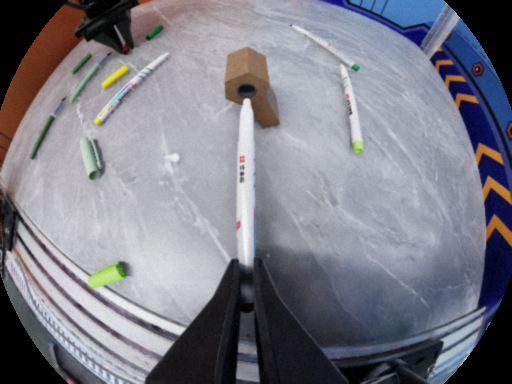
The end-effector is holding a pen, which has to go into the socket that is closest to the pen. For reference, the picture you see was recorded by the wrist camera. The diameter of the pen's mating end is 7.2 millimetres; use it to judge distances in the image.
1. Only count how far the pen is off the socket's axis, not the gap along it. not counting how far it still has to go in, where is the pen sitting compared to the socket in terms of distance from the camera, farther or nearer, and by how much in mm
farther, 2.8 mm

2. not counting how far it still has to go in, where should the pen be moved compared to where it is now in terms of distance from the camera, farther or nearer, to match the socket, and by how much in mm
nearer, 2.8 mm

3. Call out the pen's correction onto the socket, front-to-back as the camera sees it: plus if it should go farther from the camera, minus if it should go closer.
-2.8 mm

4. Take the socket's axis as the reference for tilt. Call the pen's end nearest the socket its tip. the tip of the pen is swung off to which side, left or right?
right

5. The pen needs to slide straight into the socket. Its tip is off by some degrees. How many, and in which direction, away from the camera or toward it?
10.7 degrees, toward the camera.
